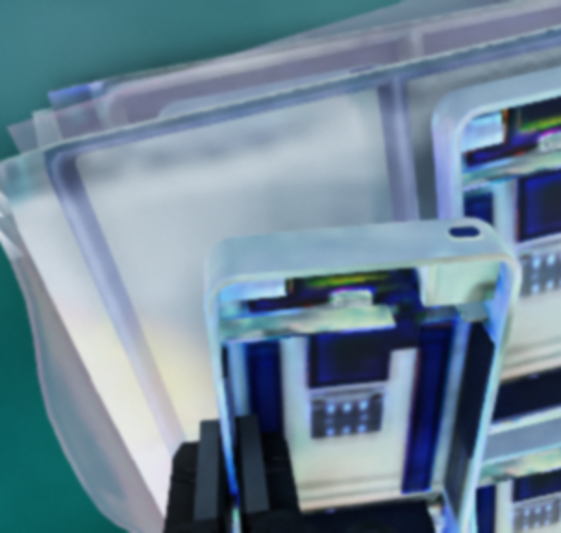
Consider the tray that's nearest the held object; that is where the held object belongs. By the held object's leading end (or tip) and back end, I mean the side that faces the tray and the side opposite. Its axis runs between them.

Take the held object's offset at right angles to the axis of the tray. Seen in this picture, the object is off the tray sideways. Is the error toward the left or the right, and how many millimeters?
Toward the right, 14.2 mm
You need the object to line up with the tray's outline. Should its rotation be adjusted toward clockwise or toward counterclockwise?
It should be adjusted toward counterclockwise.
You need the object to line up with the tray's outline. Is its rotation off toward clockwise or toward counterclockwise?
It's off toward clockwise.
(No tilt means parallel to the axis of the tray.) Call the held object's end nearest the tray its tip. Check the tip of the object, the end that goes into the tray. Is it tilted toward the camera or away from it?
Toward the camera
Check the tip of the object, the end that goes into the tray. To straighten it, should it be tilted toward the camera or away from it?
Away from it
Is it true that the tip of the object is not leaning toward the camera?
No
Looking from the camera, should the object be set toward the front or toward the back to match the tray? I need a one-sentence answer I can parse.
It should be set toward the front.
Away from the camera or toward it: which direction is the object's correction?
Toward the camera.
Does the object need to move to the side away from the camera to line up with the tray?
No
